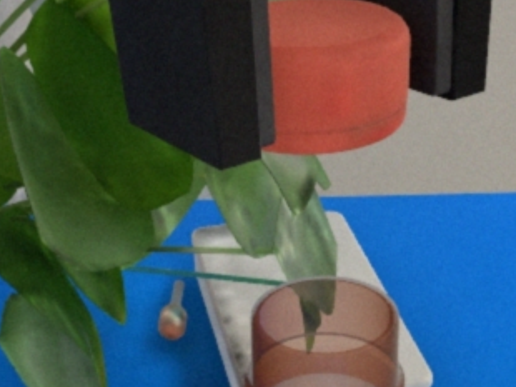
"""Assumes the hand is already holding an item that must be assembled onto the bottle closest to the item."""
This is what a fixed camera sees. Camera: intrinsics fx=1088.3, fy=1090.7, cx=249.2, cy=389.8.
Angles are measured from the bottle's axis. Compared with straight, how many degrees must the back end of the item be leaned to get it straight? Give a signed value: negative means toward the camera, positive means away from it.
-2°
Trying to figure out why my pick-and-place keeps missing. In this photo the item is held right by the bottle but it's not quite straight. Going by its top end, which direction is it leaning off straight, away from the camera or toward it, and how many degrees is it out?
Away from the camera, 2°
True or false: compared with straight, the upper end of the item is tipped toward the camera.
False
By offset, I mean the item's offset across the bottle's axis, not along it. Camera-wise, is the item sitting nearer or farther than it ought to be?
farther
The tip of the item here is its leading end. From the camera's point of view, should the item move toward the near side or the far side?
Toward the near side.
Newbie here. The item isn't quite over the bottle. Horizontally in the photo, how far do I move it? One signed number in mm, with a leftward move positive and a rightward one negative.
-2.5 mm
